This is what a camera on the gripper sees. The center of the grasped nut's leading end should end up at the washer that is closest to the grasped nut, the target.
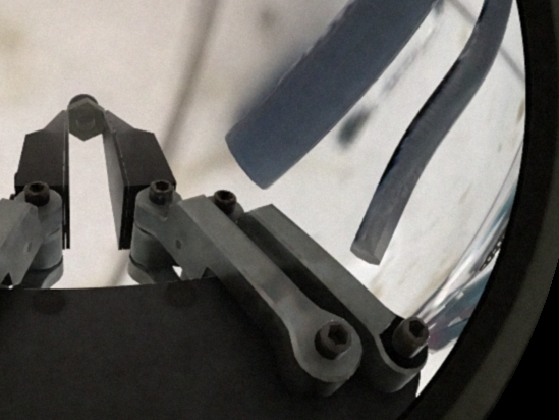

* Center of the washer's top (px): [83, 110]
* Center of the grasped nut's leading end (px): [84, 116]
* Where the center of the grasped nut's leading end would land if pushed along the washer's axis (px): [83, 107]
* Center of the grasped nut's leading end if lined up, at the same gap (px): [84, 119]

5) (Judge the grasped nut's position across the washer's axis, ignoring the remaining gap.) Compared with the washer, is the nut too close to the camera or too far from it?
Too close
